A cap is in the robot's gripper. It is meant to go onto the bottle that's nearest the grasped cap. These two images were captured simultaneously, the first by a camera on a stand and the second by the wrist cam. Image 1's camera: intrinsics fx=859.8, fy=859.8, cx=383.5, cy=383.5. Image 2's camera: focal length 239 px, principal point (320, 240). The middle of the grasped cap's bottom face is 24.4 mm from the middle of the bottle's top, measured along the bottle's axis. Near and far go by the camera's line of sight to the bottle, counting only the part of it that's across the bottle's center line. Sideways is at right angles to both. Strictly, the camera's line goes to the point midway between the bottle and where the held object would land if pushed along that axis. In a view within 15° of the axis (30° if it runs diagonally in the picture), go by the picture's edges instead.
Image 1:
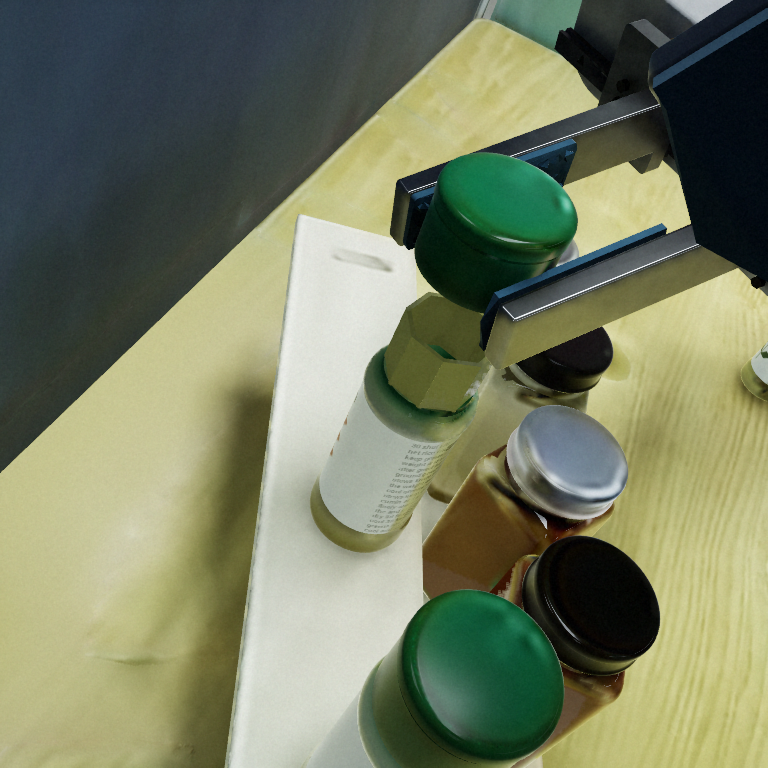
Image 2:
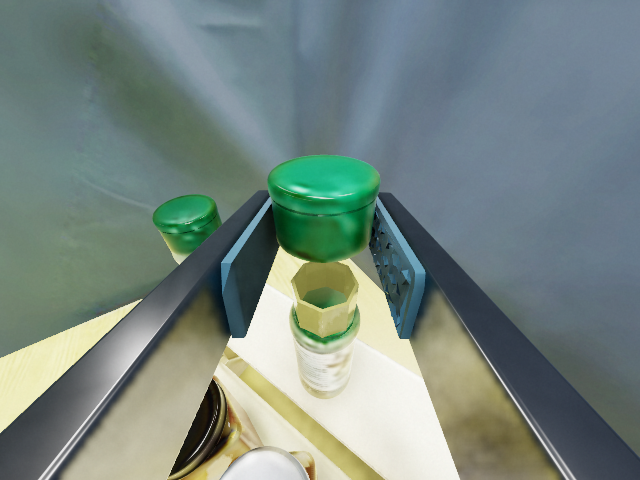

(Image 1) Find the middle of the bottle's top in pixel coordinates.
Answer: (454, 328)
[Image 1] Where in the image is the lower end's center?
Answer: (478, 266)
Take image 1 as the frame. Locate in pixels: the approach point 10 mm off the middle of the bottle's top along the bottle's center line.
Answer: (467, 303)
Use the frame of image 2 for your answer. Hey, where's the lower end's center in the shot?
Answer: (323, 232)
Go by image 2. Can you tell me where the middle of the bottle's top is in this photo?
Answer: (324, 282)
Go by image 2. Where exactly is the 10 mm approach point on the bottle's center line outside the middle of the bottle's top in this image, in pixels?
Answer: (324, 266)
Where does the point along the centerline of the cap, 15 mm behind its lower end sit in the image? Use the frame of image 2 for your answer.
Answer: (323, 195)
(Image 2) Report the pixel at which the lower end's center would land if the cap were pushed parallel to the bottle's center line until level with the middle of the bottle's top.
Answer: (323, 275)
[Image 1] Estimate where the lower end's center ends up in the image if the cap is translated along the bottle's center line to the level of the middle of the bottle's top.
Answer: (444, 331)
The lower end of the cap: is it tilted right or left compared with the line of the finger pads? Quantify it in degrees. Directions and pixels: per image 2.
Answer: 1 degree right
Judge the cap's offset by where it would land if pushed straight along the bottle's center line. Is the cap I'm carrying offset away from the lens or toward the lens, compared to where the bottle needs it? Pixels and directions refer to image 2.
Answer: It's offset away from the lens.
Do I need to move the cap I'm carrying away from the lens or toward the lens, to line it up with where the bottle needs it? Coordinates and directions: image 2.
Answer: I need to move it toward the lens.
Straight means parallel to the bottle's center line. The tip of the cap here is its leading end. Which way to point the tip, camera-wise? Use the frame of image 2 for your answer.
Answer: Away from the camera.
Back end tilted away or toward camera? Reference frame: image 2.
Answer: away
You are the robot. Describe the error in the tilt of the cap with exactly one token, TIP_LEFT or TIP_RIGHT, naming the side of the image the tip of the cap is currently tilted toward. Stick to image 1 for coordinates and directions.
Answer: TIP_RIGHT
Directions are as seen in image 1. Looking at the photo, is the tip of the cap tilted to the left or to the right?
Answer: To the right.
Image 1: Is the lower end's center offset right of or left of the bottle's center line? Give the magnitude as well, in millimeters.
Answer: 2.0 mm left
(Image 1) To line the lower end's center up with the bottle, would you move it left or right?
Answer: right
